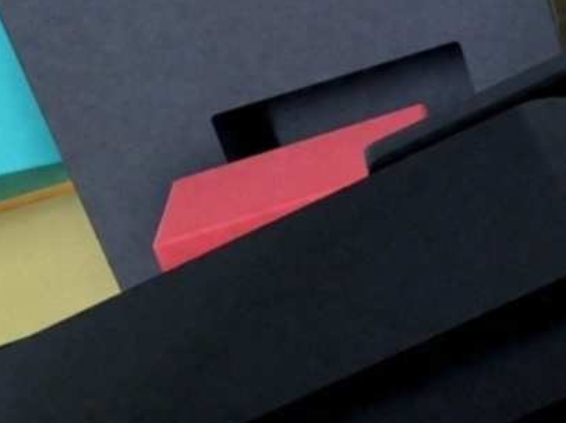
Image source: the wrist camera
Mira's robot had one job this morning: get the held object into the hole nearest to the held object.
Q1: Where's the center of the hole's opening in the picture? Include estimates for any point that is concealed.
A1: [353, 136]
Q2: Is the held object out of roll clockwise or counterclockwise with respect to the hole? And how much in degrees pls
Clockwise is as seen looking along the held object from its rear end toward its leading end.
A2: 0°
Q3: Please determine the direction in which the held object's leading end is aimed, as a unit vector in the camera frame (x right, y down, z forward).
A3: [-0.05, -0.28, 0.96]
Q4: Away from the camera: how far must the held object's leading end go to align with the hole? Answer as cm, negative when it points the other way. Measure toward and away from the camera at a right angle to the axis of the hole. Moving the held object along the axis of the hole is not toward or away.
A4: -0.51
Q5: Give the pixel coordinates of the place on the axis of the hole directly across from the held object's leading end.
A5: [352, 163]
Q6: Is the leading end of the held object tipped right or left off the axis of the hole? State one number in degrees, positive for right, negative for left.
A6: -1
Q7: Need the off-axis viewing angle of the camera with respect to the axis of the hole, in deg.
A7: 22
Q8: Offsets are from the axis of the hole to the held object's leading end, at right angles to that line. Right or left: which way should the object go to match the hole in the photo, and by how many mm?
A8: Right, 3.9 mm
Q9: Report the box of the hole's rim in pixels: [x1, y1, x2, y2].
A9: [209, 39, 496, 229]
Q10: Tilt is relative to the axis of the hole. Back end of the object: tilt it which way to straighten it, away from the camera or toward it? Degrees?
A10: Away from the camera, 4°
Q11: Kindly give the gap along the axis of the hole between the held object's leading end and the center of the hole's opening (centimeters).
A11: 0.83
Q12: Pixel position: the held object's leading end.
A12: [317, 199]
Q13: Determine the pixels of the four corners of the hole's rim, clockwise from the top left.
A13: [209, 116], [458, 39], [496, 157], [254, 229]
